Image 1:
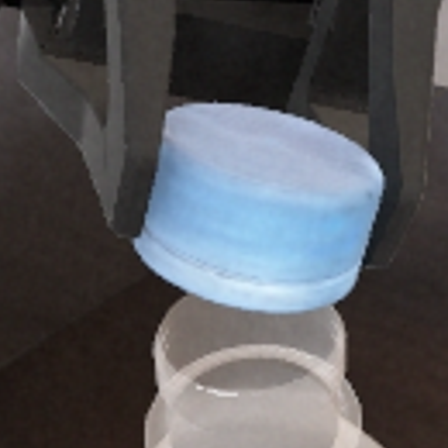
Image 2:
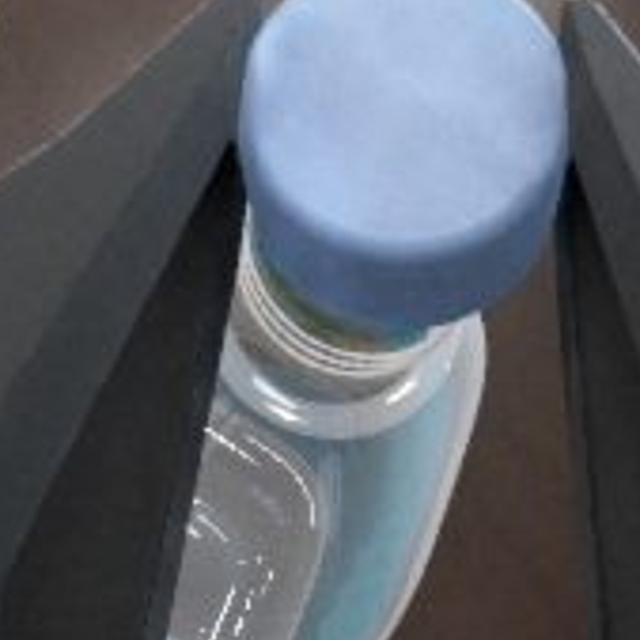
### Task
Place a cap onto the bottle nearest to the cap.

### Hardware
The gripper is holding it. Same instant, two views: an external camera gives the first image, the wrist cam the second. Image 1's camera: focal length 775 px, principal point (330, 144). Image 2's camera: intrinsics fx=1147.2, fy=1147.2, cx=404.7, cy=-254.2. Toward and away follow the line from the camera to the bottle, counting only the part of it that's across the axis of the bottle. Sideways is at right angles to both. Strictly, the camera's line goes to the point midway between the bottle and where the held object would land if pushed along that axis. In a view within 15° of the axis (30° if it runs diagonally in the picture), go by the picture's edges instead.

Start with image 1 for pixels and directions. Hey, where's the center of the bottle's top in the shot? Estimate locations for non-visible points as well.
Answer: (250, 330)
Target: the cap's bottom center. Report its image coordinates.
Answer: (245, 249)
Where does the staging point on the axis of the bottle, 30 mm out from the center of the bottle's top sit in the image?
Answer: (242, 137)
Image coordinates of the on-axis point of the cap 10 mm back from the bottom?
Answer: (262, 182)
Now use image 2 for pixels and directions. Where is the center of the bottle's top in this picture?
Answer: (368, 220)
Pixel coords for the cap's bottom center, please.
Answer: (403, 167)
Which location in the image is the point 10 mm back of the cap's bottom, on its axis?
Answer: (404, 119)
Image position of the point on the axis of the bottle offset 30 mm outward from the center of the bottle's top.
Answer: (454, 73)
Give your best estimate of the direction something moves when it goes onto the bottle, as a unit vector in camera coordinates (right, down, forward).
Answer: [-0.28, 0.71, 0.65]
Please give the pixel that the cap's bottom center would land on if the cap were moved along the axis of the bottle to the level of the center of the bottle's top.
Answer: (369, 226)
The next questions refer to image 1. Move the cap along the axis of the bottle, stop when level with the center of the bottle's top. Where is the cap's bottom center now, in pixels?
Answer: (249, 328)
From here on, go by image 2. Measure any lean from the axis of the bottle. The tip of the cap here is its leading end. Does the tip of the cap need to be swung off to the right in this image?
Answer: No.
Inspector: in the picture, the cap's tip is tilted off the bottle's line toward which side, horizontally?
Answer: Right
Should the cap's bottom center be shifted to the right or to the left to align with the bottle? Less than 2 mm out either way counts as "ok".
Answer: ok
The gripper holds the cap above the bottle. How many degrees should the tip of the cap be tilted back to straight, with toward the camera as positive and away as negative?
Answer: +9°
